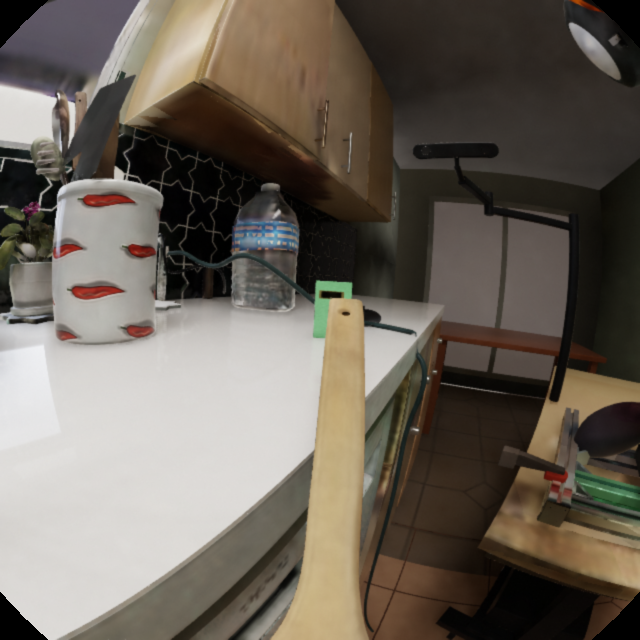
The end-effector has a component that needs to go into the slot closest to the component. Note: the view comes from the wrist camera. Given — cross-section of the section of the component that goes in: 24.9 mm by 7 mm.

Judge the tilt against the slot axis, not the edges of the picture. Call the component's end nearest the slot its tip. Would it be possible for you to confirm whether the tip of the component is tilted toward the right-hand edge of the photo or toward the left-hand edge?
It is tilted toward the right-hand edge.
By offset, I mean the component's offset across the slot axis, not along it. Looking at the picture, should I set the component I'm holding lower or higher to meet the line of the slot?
lower
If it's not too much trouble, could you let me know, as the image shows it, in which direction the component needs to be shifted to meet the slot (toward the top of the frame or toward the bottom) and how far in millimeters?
Toward the bottom of the frame, 3.6 mm
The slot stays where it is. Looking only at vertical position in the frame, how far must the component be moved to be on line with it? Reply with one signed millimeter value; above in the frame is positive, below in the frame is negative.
-3.6 mm
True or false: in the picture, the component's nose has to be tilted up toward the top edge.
False
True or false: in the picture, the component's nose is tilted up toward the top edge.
True
